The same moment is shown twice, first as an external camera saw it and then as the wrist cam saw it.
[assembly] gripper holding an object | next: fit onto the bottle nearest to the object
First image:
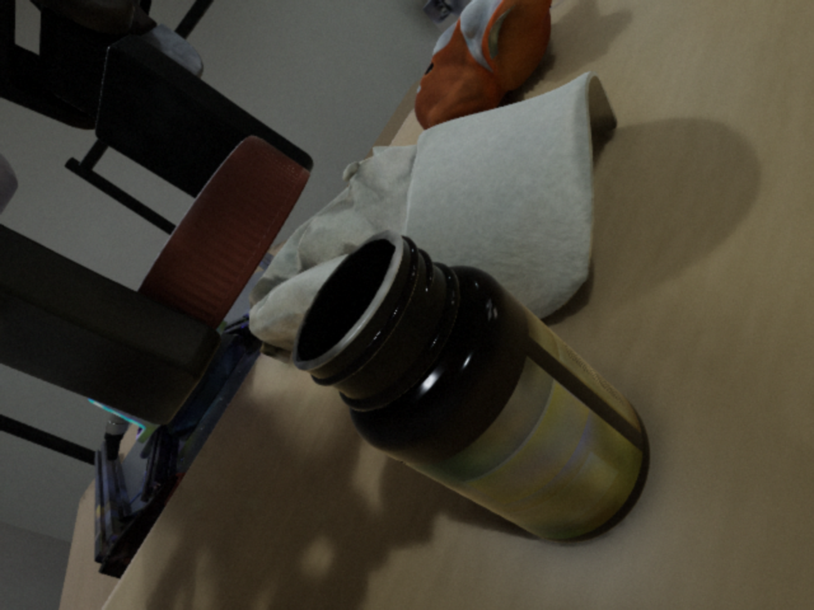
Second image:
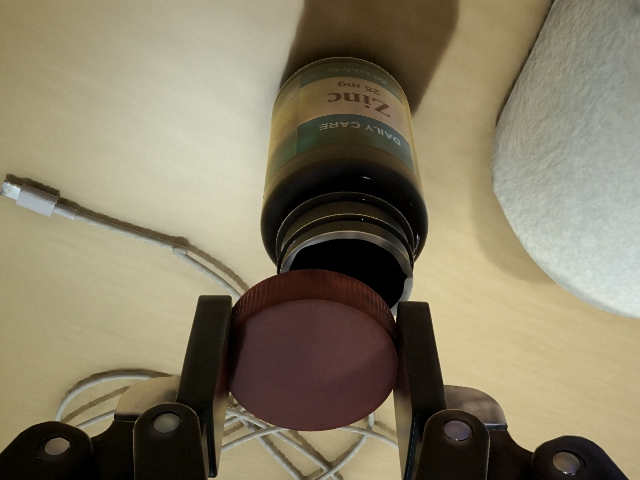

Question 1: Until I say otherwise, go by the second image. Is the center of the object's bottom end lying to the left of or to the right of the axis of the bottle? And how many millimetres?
9 mm left
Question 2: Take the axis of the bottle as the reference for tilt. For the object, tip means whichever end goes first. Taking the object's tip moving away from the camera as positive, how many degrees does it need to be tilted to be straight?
-6°
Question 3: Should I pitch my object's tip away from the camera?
No.
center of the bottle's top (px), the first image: x=342, y=295
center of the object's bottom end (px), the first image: x=246, y=270
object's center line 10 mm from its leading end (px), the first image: x=192, y=238
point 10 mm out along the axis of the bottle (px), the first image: x=304, y=267
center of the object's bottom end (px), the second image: x=311, y=338
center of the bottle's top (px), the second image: x=345, y=285
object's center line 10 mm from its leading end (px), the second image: x=310, y=367
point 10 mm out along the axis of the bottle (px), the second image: x=346, y=312
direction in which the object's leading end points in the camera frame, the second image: [0.00, -0.54, 0.84]
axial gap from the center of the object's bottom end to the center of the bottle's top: 19 mm
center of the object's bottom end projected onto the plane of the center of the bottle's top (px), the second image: x=312, y=284
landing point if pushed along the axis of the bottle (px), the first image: x=332, y=327
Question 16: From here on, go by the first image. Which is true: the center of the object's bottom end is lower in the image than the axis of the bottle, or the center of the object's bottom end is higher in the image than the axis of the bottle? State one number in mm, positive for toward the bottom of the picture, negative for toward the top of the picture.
+6
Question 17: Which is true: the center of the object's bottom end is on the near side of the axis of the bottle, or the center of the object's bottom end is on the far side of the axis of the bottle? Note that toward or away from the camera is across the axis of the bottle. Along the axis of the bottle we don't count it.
near side
